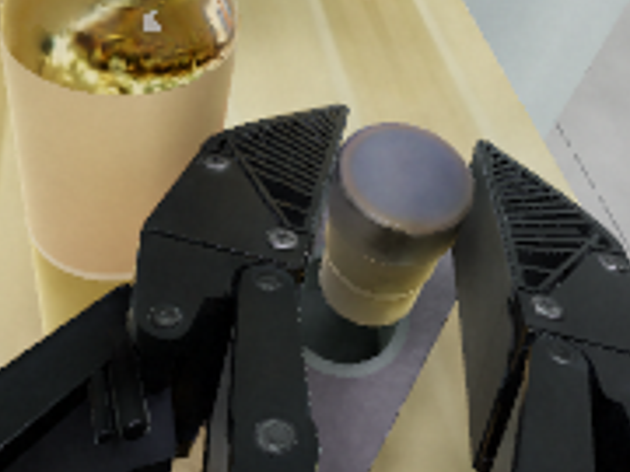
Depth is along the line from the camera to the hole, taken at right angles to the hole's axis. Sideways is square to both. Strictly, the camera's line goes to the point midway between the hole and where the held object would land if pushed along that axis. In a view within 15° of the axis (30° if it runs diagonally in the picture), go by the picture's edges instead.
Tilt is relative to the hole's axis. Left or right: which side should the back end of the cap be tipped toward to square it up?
Right

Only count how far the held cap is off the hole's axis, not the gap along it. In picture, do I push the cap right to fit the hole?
No

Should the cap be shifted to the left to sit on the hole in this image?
Yes
